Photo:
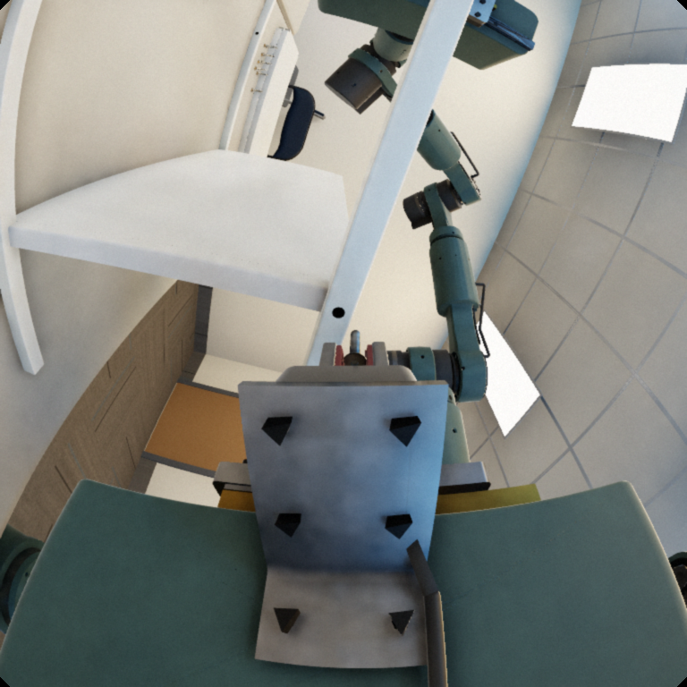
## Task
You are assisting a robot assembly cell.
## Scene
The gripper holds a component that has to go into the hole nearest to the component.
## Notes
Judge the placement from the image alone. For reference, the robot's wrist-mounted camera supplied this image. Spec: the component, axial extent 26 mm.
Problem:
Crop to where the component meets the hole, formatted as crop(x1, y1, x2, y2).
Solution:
crop(320, 300, 420, 400)
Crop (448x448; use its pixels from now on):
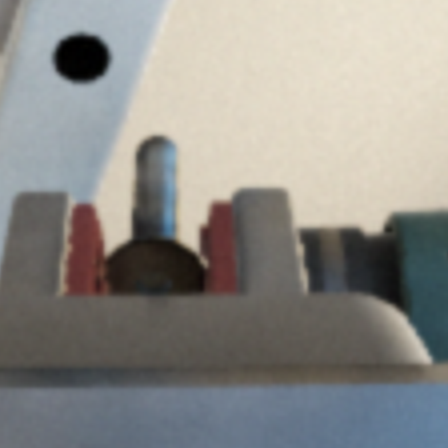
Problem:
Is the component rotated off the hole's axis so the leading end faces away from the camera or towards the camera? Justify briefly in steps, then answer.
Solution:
Leading end at (157, 152)
20 mm back along its center line: (154, 252)
If it were straight, that would be at (167, 266)
The difference has a component of 14.2 px towards the camera
At about 7.97 px/mm, that's 14.2 / 7.97 = 1.8 mm
Its rear end leans asin(1.8 / 20) = 5° that way, so its leading end points away from the camera
Answer: Away
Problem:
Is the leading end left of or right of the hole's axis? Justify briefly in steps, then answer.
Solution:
Leading end at (157, 152), hole at (81, 58)
Gap along the axis ≈ 6.9 mm
Pushed straight in, it lands at (154, 117)
Its miss has a component of 69.7 px right
Scale that way ≈ 8.95 px/mm
Offset = 69.7 / 8.95 = 7.8 mm
Answer: Right
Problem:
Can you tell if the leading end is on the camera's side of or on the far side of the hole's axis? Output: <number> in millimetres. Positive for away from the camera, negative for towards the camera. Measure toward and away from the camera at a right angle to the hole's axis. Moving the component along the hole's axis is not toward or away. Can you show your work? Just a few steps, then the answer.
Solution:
Leading end at (157, 152), hole at (81, 58)
Gap along the axis ≈ 6.9 mm
Pushed straight in, it lands at (154, 117)
Its miss has a component of 62.8 px away from the camera
Scale that way ≈ 7.6 px/mm
Offset = 62.8 / 7.6 = 8.3 mm
Answer: 8.3
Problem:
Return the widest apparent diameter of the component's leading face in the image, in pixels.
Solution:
44
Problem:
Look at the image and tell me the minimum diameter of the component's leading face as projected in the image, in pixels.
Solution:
38
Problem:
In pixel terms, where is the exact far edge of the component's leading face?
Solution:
(158, 171)
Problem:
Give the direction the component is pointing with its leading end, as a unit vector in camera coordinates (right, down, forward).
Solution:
[0.05, -0.51, 0.86]
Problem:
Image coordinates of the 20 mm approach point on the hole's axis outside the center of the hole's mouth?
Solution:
(82, 161)
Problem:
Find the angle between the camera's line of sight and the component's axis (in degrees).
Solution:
29
